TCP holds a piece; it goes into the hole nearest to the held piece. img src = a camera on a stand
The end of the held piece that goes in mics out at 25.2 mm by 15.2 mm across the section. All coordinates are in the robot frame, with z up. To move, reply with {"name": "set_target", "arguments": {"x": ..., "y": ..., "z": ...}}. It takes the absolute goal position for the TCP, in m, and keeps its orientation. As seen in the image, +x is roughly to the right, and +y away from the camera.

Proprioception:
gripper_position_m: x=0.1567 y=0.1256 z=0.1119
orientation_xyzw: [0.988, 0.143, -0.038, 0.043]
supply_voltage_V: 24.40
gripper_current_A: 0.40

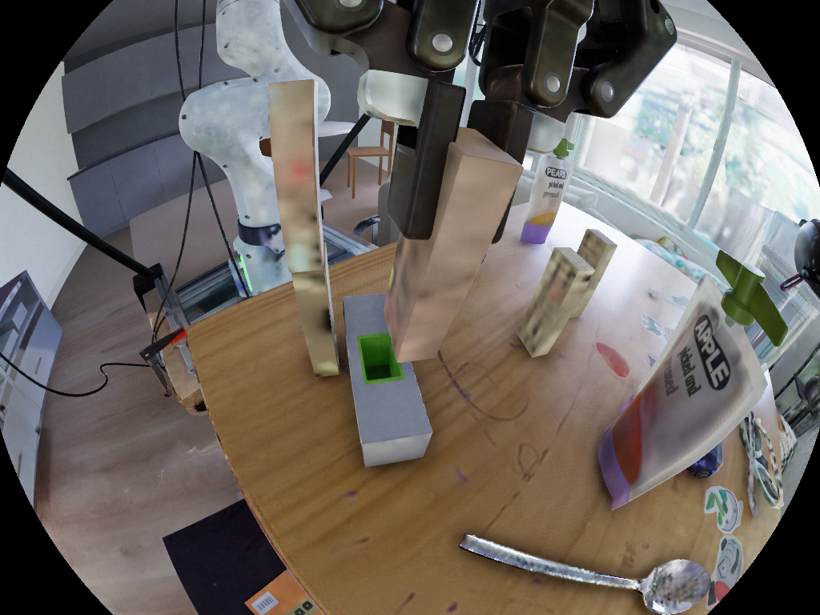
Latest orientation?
[0.988, 0.143, -0.038, 0.043]
